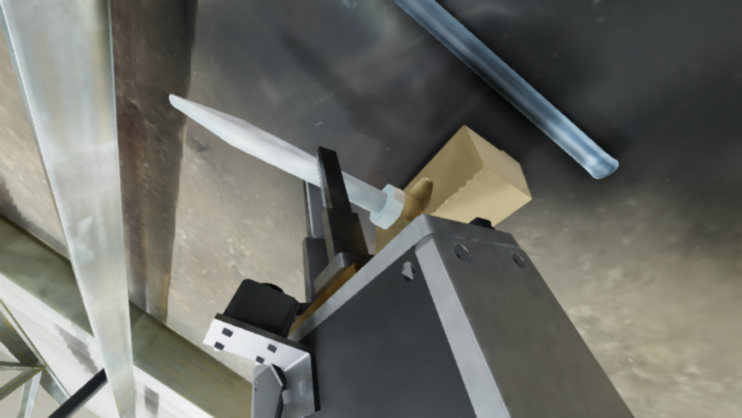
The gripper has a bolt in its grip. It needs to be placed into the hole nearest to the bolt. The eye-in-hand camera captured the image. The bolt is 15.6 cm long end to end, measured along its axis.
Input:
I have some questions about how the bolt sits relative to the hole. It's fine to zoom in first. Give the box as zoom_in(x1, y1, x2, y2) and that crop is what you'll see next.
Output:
zoom_in(250, 40, 500, 290)
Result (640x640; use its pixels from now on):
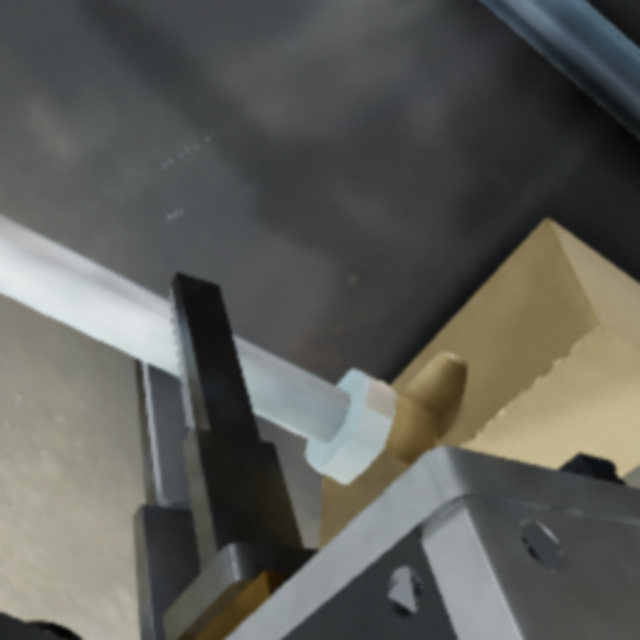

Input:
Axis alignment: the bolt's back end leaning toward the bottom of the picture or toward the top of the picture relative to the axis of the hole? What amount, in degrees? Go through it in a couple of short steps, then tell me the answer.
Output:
Leading end at (367,434)
50 mm back along its center line: (220,362)
If it were straight, that would be at (221,358)
The difference has a component of 3.4 px toward the bottom of the picture
At about 3.58 px/mm, that's 3.4 / 3.58 = 0.9 mm
Its back end leans asin(0.9 / 50) = 1° that way, so its leading end points toward the top of the picture
=> Down, 1°

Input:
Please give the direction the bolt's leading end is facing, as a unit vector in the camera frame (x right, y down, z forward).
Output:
[0.85, 0.41, 0.33]

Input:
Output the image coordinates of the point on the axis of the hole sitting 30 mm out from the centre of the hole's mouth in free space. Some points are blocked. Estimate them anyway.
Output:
(343,363)

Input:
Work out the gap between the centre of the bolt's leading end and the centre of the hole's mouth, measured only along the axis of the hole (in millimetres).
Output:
12.3 mm

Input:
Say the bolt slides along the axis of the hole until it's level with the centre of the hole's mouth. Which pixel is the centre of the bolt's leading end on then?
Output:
(400,451)

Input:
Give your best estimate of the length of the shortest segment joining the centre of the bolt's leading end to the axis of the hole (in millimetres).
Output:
15.2 mm
